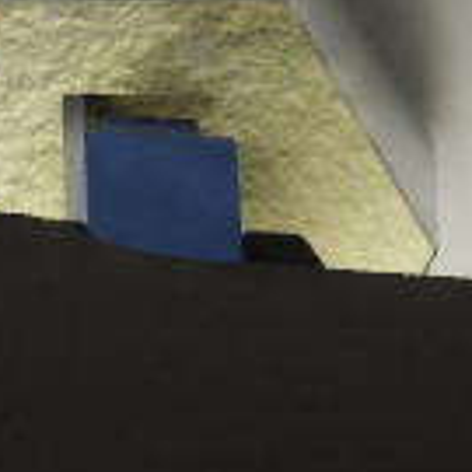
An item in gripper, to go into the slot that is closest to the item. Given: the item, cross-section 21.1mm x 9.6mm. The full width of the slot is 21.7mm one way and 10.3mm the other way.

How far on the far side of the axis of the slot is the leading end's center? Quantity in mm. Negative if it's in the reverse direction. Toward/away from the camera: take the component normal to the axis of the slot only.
-0.6
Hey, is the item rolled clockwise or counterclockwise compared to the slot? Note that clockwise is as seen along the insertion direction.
Clockwise
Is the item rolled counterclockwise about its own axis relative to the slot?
No
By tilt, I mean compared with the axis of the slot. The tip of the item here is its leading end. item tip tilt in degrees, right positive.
-8.9
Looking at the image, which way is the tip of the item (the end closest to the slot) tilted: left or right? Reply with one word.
left
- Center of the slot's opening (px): [139, 248]
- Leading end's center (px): [138, 246]
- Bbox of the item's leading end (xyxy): [81, 114, 197, 376]
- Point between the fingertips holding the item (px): [141, 287]
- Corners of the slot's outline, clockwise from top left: [61, 94], [212, 94], [216, 401], [69, 398]
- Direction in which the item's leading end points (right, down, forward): [0.02, -0.25, 0.97]
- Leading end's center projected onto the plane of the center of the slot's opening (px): [141, 240]
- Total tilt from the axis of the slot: 8.9°
